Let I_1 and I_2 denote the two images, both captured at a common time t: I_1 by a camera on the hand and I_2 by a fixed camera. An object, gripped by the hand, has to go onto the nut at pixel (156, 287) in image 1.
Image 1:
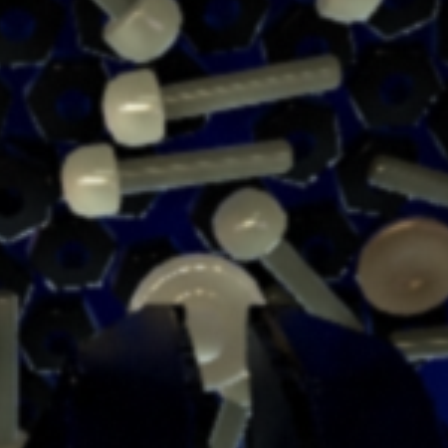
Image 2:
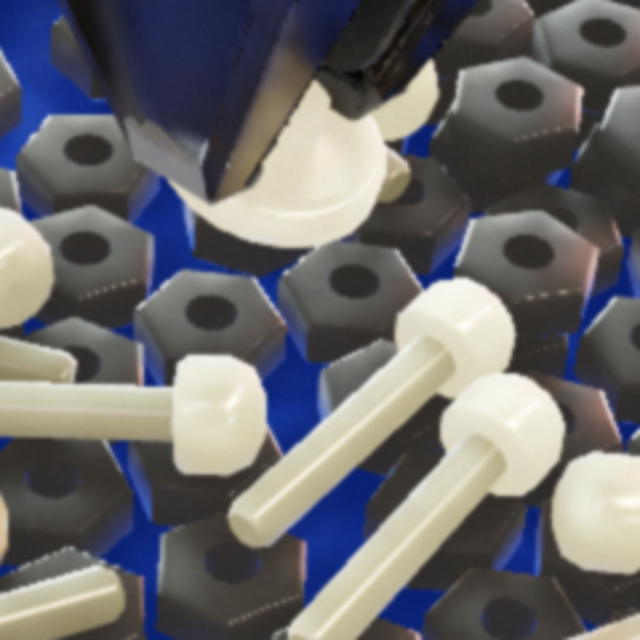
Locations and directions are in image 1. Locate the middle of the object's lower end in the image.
(197,320)
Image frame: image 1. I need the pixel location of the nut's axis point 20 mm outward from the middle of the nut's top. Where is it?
(180,404)
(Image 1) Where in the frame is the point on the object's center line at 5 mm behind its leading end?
(201,340)
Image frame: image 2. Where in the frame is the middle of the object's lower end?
(269,161)
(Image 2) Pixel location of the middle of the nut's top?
(210,312)
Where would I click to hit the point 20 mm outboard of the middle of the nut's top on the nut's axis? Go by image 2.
(227,22)
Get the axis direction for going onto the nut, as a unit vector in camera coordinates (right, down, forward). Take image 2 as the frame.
[-0.10, 0.69, 0.72]
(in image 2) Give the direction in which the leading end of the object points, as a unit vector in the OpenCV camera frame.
[-0.29, 0.59, 0.76]
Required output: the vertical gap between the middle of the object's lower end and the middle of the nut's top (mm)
15
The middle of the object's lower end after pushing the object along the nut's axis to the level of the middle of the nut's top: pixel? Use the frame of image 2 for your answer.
(253,374)
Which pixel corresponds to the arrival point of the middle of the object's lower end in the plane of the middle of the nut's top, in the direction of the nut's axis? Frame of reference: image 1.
(176,238)
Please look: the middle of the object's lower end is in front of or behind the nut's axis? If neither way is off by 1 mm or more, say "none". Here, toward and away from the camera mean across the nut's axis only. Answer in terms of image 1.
in front
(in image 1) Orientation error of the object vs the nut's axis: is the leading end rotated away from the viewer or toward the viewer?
away
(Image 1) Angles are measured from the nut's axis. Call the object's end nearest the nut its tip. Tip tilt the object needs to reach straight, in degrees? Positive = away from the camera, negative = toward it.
-13°
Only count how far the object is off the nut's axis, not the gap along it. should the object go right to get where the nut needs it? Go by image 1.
no
